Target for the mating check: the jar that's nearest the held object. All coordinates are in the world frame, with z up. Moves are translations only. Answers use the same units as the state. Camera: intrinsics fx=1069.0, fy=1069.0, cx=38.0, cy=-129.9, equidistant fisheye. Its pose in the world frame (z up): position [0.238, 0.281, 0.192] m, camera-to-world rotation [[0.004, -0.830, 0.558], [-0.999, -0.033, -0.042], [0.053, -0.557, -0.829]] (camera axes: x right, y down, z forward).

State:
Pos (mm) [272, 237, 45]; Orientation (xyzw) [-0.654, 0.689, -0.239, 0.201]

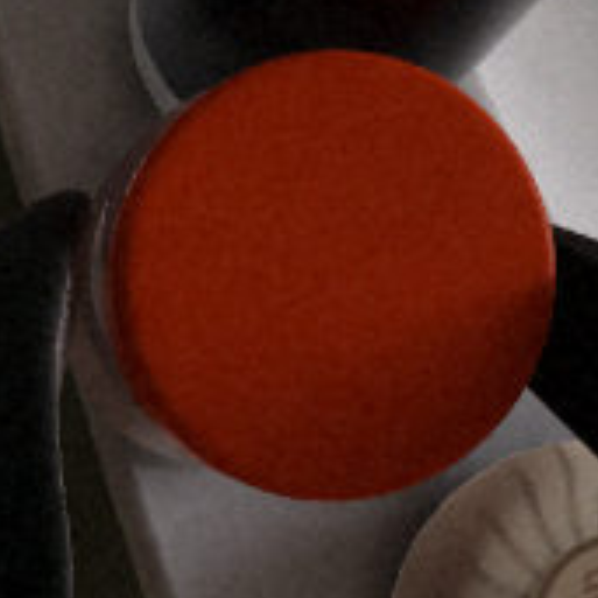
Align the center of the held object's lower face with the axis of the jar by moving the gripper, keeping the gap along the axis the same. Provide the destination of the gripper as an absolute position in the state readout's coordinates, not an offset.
[278, 239, 45]
